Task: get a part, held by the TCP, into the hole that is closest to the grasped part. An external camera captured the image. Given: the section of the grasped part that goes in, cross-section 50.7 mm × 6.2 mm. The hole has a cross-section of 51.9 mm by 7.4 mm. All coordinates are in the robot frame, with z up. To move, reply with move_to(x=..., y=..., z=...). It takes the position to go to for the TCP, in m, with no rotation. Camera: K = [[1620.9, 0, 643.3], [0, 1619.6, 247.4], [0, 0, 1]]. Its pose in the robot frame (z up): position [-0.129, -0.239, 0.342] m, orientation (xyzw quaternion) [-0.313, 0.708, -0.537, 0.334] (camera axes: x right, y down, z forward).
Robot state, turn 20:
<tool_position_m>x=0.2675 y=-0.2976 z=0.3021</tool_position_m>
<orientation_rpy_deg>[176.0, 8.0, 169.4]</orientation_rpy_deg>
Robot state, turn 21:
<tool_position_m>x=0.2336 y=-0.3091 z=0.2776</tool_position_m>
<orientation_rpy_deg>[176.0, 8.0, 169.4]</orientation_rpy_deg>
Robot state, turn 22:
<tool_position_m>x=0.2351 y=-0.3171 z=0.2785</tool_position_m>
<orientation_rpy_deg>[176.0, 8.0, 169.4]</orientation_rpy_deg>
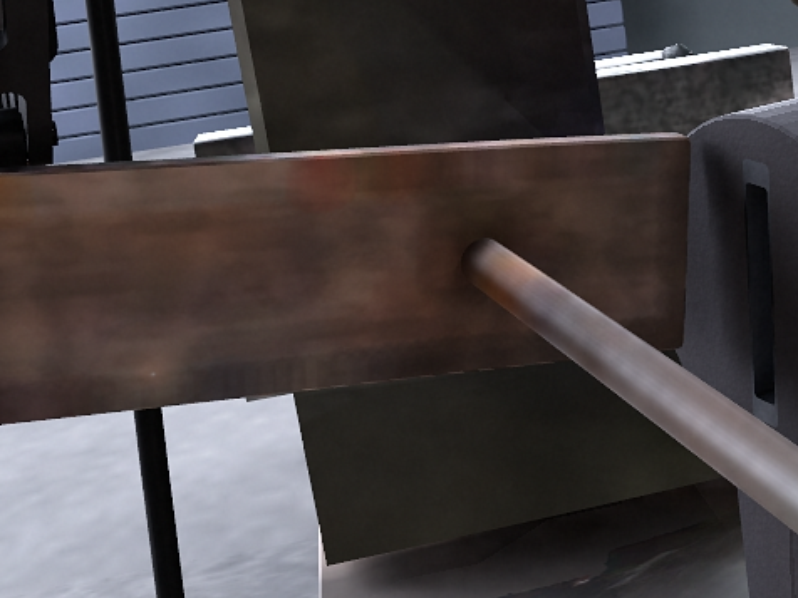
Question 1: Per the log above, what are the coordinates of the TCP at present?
x=0.2351 y=-0.3171 z=0.2785
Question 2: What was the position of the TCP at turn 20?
x=0.2675 y=-0.2976 z=0.3021
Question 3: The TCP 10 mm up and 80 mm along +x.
move_to(x=0.3151, y=-0.3171, z=0.2885)
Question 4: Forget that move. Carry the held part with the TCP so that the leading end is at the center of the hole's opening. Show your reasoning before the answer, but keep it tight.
Now at x=0.2351 y=-0.3171 z=0.2785
Move by x=-0.0188 y=-0.0057 z=-0.0123
x: 0.2351 - 0.0188 = 0.2163
y: -0.3171 - 0.0057 = -0.3228
z: 0.2785 - 0.0123 = 0.2662
Answer: move_to(x=0.2163, y=-0.3228, z=0.2662)
